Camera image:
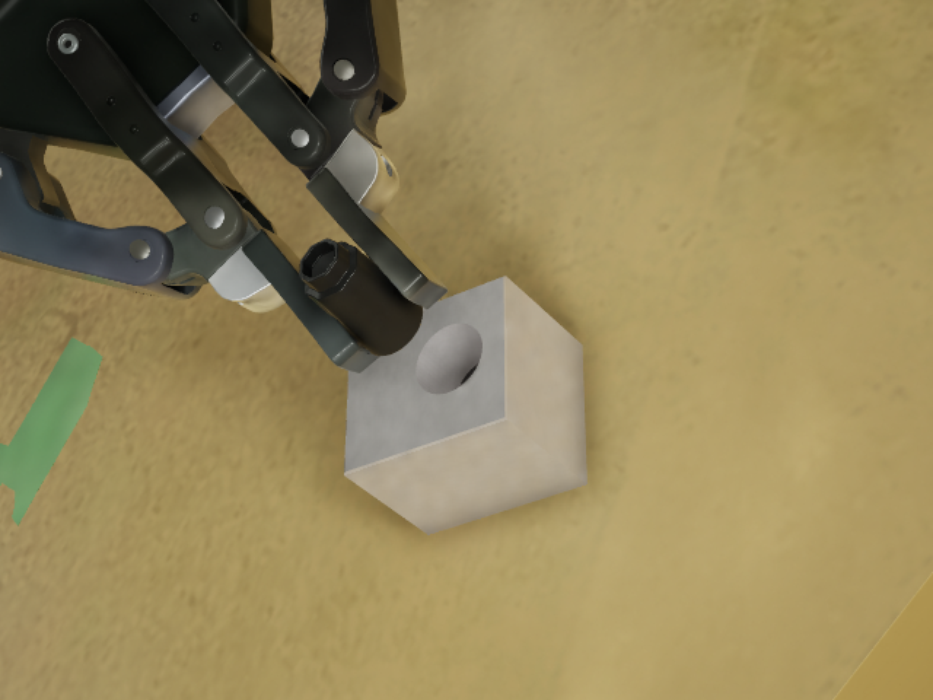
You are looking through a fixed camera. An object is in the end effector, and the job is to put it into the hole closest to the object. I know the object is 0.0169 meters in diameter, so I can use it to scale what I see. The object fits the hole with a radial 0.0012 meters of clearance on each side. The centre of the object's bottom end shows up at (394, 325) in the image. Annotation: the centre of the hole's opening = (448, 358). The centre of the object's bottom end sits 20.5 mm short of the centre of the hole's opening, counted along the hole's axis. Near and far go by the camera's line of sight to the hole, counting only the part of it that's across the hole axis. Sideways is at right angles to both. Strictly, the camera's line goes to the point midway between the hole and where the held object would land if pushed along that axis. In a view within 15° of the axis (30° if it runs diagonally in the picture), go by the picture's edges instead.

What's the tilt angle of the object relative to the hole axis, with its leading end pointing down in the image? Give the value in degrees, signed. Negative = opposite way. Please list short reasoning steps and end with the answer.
Leading end at (394, 325)
20 mm back along its center line: (342, 280)
If it were straight, that would be at (343, 284)
The difference has a component of 2.1 px up in the image
At about 4.4 px/mm, that's 2.1 / 4.4 = 0.5 mm
Its tail end leans asin(0.5 / 20) = 1° that way, so its leading end points down in the image
=> 1
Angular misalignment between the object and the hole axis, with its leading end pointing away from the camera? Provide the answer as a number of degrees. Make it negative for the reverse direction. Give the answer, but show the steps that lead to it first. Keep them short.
If it were straight, the object would be seen about 48° from end-on
It's seen about 51° from end-on
Its tail end leans 51 - 48 = 3° farther from the camera, so its leading end points closer to the camera
=> -3
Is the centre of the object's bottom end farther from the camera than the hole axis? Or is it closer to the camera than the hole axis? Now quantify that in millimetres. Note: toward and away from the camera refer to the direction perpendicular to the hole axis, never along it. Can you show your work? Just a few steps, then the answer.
Leading end at (394, 325), hole at (448, 358)
Gap along the axis ≈ 20.5 mm
Pushed straight in, it lands at (443, 365)
Its miss has a component of 0.2 px farther from the camera
Scale that way ≈ 2.87 px/mm
Offset = 0.2 / 2.87 = 0.1 mm
=> farther, 0.1 mm
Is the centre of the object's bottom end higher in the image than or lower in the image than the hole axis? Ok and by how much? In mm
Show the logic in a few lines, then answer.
Leading end at (394, 325), hole at (448, 358)
Gap along the axis ≈ 20.5 mm
Pushed straight in, it lands at (443, 365)
Its miss has a component of 9.0 px down in the image
Scale that way ≈ 4.15 px/mm
Offset = 9.0 / 4.15 = 2.2 mm
=> lower, 2.2 mm
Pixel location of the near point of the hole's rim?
(470, 376)
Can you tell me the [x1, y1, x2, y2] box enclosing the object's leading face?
[365, 294, 423, 356]
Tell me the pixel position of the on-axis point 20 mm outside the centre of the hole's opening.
(401, 319)
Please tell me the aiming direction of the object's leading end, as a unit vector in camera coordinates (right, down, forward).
[0.56, 0.50, 0.66]
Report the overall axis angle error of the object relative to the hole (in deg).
3°
